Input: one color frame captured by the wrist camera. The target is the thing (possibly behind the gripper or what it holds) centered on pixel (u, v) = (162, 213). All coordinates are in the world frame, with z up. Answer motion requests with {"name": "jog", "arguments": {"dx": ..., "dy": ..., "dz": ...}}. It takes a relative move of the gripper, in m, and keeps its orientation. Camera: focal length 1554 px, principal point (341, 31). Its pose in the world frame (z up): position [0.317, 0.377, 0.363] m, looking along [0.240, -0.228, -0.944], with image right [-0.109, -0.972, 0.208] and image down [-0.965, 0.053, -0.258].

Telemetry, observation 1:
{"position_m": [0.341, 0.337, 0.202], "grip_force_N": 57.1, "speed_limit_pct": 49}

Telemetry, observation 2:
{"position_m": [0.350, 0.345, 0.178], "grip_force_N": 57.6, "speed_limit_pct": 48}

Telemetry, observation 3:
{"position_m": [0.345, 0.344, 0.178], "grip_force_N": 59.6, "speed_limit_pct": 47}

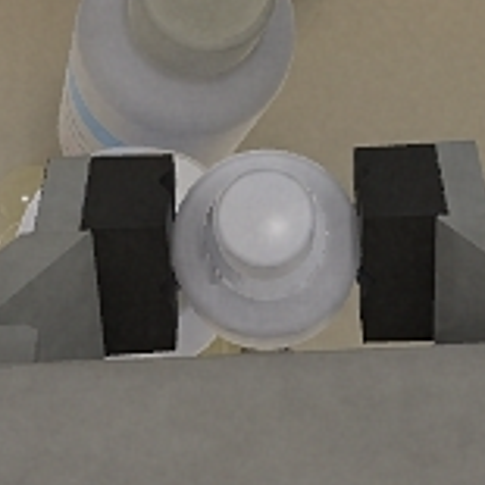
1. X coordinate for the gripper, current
0.345
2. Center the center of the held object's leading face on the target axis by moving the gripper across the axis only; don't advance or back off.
{"name": "jog", "arguments": {"dx": 0.008, "dy": 0.011, "dz": 0.000}}
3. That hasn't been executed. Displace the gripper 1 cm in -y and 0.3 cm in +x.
{"name": "jog", "arguments": {"dx": 0.003, "dy": -0.010, "dz": 0.000}}
